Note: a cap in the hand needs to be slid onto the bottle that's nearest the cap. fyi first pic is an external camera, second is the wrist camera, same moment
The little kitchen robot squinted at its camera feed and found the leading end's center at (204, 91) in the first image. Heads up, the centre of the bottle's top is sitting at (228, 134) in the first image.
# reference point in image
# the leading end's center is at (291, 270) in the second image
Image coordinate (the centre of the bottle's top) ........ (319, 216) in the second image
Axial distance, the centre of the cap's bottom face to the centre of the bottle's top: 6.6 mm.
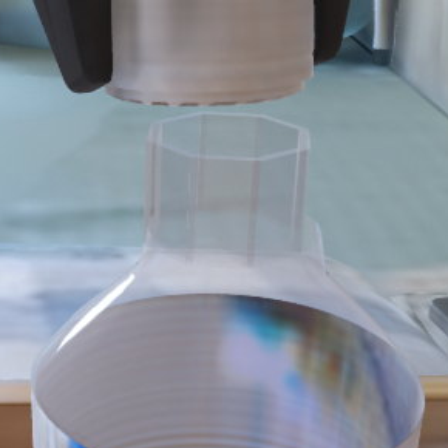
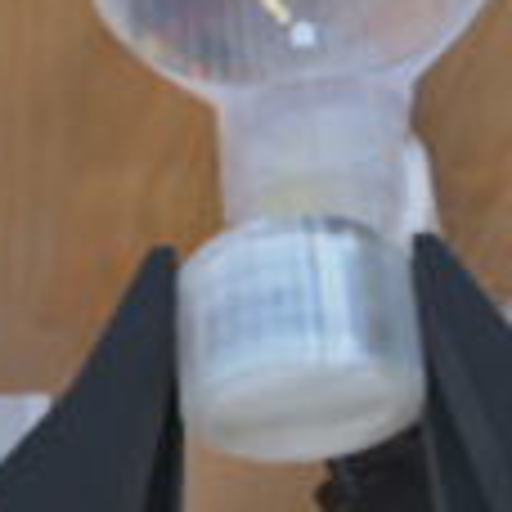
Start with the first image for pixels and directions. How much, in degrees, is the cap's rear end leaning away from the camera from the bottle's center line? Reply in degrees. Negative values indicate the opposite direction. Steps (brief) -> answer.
If it were straight, the cap would be seen about 75° from end-on
It's seen about 82° from end-on
Its rear end leans 82 - 75 = 7° away from the camera, so its leading end points toward the camera
=> 7

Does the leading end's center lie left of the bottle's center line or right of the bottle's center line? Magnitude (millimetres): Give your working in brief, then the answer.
Leading end at (204, 91), bottle at (228, 134)
Gap along the axis ≈ 6.6 mm
Pushed straight on, it lands at (202, 138)
Its miss has a component of 26.4 px left
Scale that way ≈ 7.19 px/mm
Offset = 26.4 / 7.19 = 3.7 mm
=> 3.7 mm left

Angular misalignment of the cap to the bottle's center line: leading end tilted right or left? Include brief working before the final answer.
Leading end at (204, 91)
10 mm back along its center line: (203, 17)
If it were straight, that would be at (207, 18)
The difference has a component of 4.1 px left
At about 7.51 px/mm, that's 4.1 / 7.51 = 0.5 mm
Its rear end leans asin(0.5 / 10) = 3° that way, so its leading end points right
=> right
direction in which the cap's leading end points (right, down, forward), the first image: [0.03, 0.95, 0.30]
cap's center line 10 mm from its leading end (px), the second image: (298, 342)
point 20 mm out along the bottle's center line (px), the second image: (337, 369)
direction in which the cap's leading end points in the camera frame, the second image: [-0.09, -0.75, 0.66]
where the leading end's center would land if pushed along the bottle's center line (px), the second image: (286, 222)

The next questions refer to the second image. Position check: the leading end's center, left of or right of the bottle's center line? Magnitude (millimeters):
4.2 mm left

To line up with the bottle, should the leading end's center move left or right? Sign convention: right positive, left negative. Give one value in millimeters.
4.2

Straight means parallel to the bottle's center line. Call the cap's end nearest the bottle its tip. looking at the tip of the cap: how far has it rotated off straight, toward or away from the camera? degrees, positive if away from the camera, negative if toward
+7°

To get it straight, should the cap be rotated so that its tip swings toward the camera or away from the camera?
Toward the camera
